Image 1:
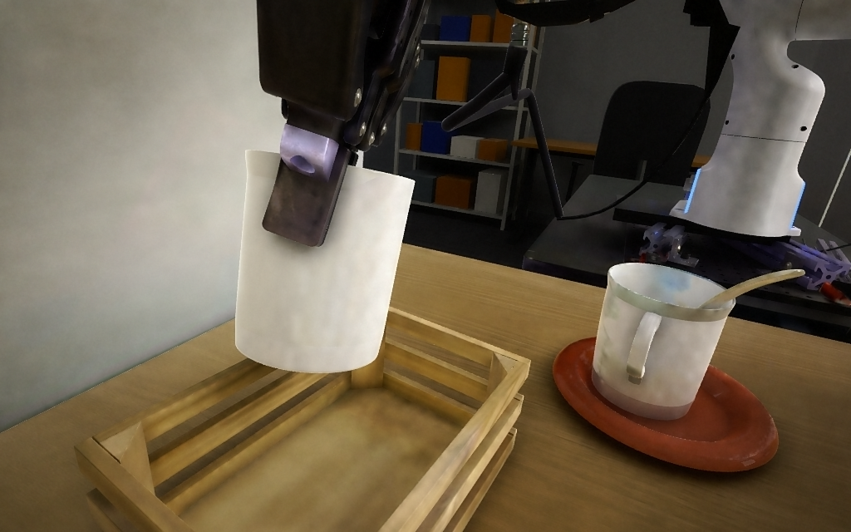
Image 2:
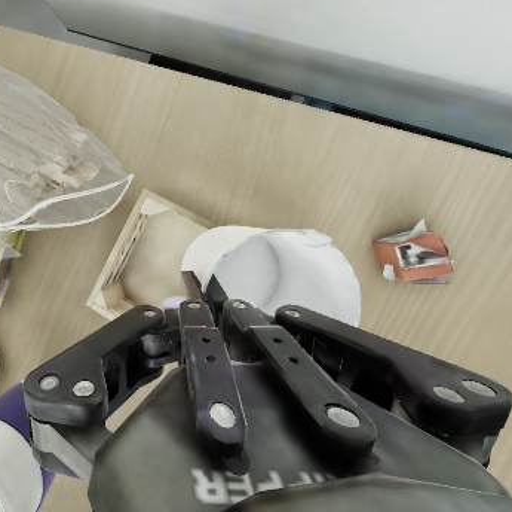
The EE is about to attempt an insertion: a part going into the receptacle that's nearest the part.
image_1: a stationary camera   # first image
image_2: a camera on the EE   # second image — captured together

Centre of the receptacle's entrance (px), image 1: (349, 394)
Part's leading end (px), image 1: (309, 344)
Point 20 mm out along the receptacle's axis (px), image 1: (349, 354)
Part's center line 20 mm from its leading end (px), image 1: (315, 303)
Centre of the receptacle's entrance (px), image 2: (199, 297)
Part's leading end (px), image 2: (226, 270)
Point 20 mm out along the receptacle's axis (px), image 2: (199, 303)
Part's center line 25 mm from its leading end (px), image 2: (237, 278)
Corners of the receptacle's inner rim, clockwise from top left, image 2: (146, 196), (331, 292), (256, 404), (91, 302)
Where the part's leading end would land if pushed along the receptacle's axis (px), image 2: (225, 268)
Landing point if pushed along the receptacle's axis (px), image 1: (310, 364)
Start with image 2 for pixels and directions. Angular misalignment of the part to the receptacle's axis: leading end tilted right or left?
Left
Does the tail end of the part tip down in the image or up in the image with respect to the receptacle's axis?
Down
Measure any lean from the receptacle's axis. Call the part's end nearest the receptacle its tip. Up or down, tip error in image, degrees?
Up 4°
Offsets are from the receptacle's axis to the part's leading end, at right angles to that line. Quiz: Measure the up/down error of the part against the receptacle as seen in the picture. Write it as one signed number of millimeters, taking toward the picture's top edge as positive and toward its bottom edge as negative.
+23.3 mm
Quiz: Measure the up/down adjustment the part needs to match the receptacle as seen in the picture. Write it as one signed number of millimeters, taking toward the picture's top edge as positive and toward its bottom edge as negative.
-23.3 mm
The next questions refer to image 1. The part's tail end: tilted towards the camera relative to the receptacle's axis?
No
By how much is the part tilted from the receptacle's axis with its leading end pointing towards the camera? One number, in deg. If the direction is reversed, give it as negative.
+11
